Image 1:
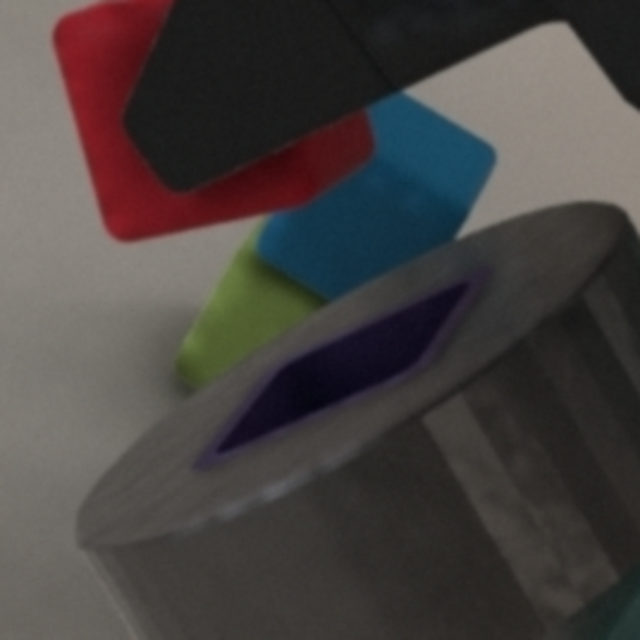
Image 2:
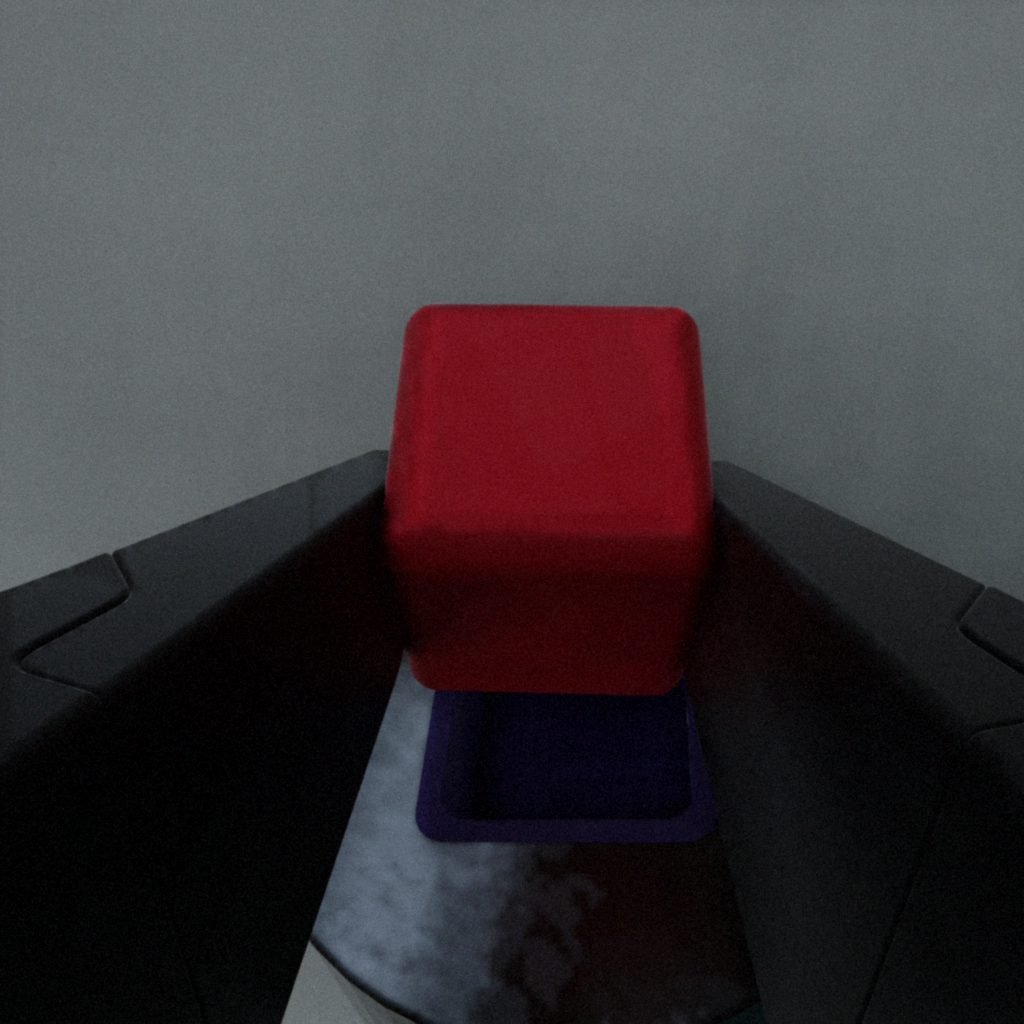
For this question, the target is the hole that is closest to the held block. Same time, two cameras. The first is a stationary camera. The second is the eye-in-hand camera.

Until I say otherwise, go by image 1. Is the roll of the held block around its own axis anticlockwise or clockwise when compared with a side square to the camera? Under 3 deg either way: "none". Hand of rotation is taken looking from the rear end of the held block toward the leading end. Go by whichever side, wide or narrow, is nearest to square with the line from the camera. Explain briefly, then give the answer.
Across its leading end, its midline runs from [148, 226] to [349, 183]
Square to the camera, that would run from [139, 234] to [355, 175]
So it's rolled about 24° clockwise
Final answer: clockwise
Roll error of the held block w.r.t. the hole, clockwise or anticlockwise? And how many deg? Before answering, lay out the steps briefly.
Across its leading end, its midline runs from [148, 226] to [349, 183]
Matched to the hole, that would run from [149, 225] to [348, 183]
So it's rolled about 1° anticlockwise
Final answer: 1 deg anticlockwise
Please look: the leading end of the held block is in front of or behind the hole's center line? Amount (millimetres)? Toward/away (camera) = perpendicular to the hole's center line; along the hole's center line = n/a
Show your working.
Image 1: leading end at [247, 205], hole at [344, 366]
Image 2: leading end at [547, 578], hole at [567, 707]
Let g be the gap along the axis, d the offset away from image 1's camera, and s the offset to the right in image 1
s ≈ -0.1 mm
In image 1 it looks 21.2 mm out along the axis: 0.98 g + 0.22 d = 21.2
In image 2 it looks 0.3 mm across the axis (right is positive): 0.96 d + 0.28 s = 0.3
Solving: g = 21.6 mm, d = 0.3 mm
Final answer: 0.3 mm behind
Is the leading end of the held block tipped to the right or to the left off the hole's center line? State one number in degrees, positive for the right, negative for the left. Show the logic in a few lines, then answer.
Leading end at [247, 205]
10 mm back along its center line: [224, 120]
If it were straight, that would be at [202, 129]
The difference has a component of 23.3 px to the right
At about 8.87 px/mm, that's 23.3 / 8.87 = 2.6 mm
Its rear end leans asin(2.6 / 10) = 15° that way, so its leading end points to the left
Final answer: -15
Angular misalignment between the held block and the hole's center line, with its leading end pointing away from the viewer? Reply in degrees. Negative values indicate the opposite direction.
-1
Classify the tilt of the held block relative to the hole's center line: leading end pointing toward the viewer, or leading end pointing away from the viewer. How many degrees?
1 deg toward
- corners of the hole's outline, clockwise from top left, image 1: [283, 364], [476, 275], [412, 369], [208, 460]
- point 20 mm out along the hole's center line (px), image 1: [255, 217]
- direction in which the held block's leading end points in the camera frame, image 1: [0.27, 0.96, 0.11]
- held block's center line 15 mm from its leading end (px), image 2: [548, 494]
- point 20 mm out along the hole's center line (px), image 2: [546, 591]
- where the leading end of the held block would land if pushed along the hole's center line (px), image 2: [570, 705]
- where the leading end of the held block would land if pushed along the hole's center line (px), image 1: [343, 366]
